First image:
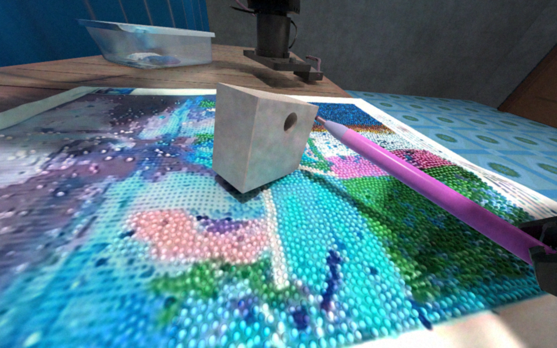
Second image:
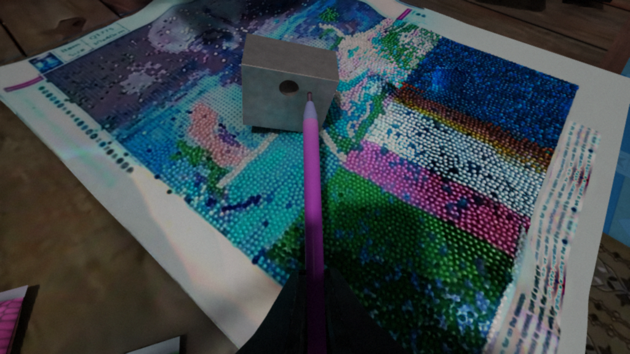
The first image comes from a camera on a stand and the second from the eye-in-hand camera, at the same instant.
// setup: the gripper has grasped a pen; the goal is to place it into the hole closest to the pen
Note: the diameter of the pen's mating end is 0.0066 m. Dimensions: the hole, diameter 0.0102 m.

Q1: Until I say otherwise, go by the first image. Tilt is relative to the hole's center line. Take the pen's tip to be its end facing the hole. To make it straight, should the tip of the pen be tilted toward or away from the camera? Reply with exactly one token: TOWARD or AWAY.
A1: AWAY
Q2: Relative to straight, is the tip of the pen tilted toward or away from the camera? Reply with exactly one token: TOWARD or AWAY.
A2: TOWARD
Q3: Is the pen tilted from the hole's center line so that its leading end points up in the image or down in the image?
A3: Up
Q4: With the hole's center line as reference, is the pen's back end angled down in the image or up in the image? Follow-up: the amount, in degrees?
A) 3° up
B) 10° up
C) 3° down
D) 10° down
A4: D
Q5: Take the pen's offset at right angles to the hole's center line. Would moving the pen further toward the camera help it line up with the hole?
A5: Yes
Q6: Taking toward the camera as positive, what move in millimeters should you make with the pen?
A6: 8.6 mm
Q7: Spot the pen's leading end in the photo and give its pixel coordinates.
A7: [316, 117]
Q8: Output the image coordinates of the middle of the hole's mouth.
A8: [290, 123]
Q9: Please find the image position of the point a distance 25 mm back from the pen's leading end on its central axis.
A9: [361, 145]
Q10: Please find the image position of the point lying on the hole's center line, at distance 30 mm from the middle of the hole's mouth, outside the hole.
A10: [350, 148]
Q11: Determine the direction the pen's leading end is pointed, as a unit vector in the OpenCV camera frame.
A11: [-0.72, -0.61, 0.34]
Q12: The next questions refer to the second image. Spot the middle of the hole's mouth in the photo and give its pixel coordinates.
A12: [289, 88]
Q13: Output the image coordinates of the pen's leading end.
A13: [309, 93]
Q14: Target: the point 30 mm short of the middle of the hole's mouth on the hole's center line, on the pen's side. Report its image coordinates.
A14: [287, 133]
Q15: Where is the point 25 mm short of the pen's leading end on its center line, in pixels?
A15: [310, 138]
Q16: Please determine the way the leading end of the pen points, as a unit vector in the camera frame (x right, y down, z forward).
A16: [-0.03, -0.95, 0.33]
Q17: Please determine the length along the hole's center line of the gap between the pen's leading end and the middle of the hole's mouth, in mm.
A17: 7.1
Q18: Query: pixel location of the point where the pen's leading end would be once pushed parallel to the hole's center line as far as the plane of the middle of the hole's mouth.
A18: [309, 83]
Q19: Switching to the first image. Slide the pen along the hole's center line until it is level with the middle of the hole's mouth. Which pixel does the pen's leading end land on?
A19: [304, 113]
